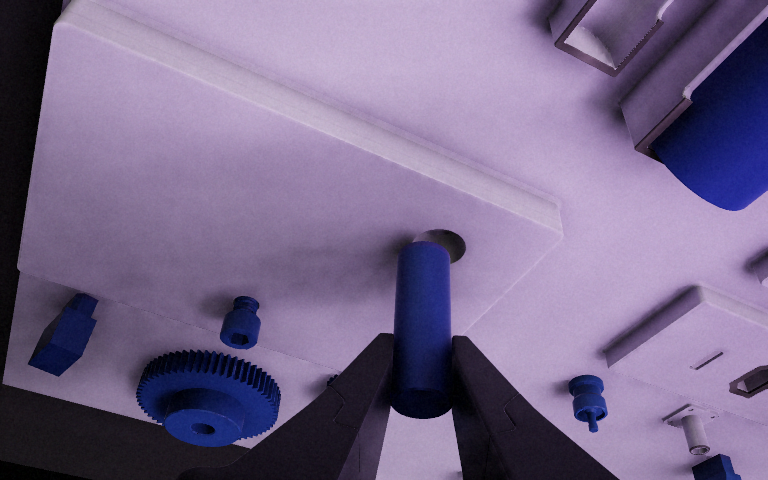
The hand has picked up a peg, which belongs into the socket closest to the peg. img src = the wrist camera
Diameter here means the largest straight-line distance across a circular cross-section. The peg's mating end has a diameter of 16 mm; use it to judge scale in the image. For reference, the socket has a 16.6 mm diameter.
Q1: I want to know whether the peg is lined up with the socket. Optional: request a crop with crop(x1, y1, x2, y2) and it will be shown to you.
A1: crop(220, 170, 530, 480)
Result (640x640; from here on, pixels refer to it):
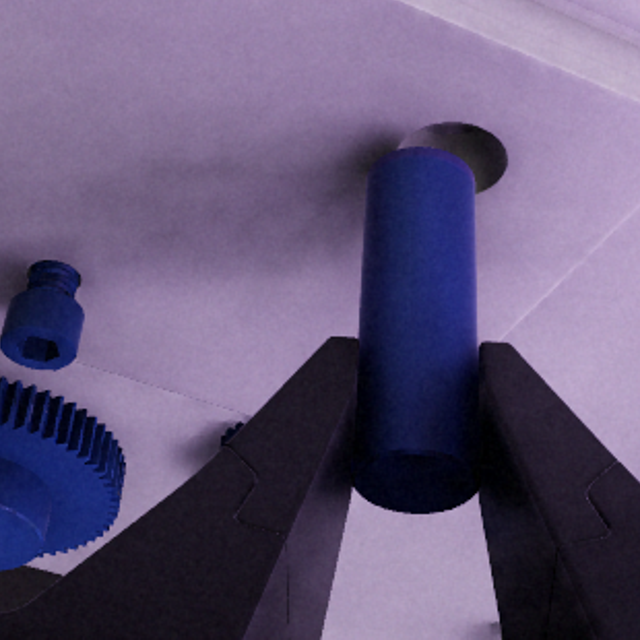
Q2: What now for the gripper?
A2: Shift the peg 4.5 mm to the right and 3.1 mm away from the viewer. Then push it straight in.
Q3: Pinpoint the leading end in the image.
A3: [420, 180]
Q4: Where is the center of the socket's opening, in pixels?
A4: [451, 161]
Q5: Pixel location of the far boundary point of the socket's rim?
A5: [450, 198]
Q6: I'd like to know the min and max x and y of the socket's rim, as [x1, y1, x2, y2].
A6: [395, 123, 506, 198]
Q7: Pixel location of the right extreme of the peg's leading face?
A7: [475, 180]
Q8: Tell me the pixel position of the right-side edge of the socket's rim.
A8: [507, 162]
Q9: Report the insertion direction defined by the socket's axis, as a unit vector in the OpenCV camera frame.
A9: [0.05, -0.73, 0.69]
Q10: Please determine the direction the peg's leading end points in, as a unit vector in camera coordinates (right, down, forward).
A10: [0.06, -0.74, 0.67]
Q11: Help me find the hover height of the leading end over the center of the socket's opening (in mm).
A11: 6.6 mm
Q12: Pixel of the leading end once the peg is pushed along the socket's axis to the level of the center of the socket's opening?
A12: [420, 147]
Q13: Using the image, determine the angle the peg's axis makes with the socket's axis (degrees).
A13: 1 degree
